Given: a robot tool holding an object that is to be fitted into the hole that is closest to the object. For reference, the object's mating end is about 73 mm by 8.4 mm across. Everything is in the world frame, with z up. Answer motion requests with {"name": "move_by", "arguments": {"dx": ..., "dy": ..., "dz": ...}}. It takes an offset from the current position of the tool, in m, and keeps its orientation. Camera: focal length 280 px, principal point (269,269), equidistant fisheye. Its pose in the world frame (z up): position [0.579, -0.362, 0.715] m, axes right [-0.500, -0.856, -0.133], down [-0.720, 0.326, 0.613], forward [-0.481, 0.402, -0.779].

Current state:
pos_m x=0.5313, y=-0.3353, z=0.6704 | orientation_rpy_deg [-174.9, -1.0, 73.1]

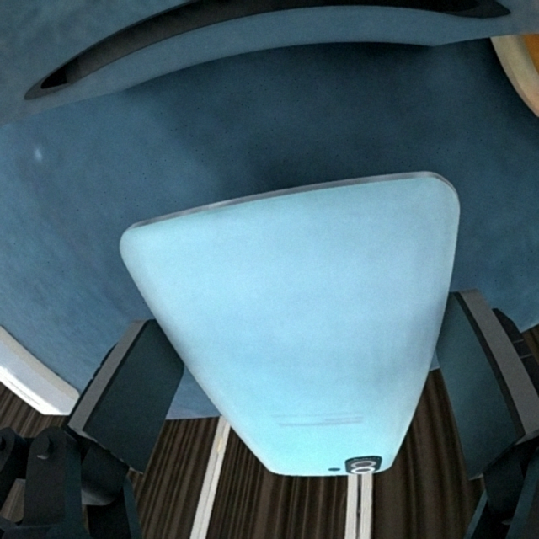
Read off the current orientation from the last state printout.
[-174.9, -1.0, 73.1]
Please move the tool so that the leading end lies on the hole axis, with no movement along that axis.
{"name": "move_by", "arguments": {"dx": 0.0001, "dy": 0.0003, "dz": 0.0004}}
